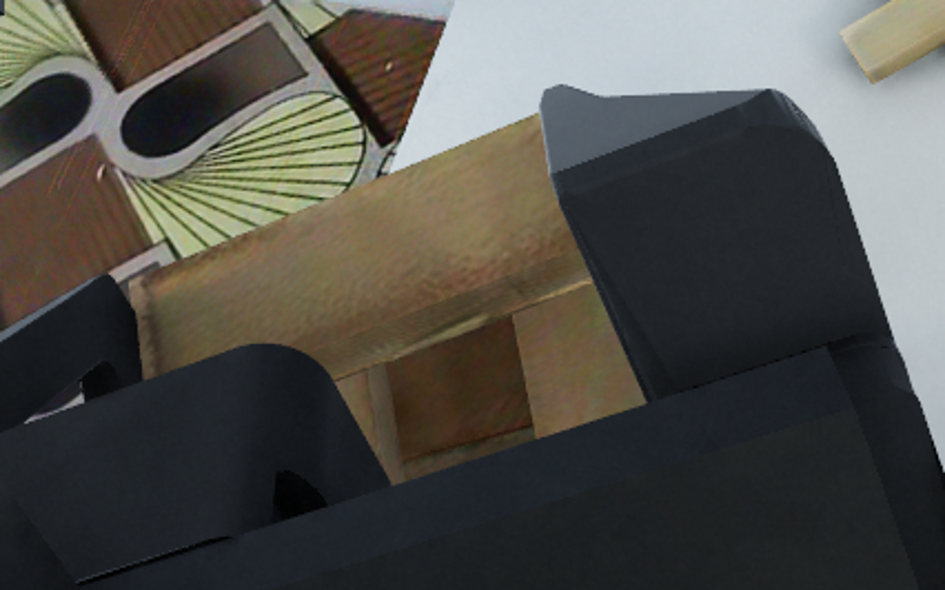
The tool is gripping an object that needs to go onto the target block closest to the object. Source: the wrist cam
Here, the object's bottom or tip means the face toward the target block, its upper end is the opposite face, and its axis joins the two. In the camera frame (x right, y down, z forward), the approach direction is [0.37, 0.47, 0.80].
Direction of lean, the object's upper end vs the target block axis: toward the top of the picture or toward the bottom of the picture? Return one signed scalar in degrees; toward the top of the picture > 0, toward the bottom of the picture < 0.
-0.1
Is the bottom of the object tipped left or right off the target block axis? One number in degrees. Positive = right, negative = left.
+0.1
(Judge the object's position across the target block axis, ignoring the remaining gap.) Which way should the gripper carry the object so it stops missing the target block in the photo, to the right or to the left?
It should carry it to the left.
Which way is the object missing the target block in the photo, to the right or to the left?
It's missing it to the right.
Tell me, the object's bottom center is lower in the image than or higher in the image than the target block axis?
Lower
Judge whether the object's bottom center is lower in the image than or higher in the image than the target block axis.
Lower
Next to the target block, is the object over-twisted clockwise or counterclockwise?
counterclockwise
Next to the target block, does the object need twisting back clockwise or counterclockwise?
clockwise
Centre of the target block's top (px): (463, 379)
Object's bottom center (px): (381, 292)
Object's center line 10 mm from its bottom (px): (357, 266)
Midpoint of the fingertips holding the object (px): (337, 223)
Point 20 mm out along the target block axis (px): (426, 340)
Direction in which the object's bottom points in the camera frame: [0.37, 0.47, 0.80]
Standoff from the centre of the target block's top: 46.2 mm
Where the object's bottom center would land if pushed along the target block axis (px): (473, 389)
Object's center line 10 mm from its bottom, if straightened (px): (357, 265)
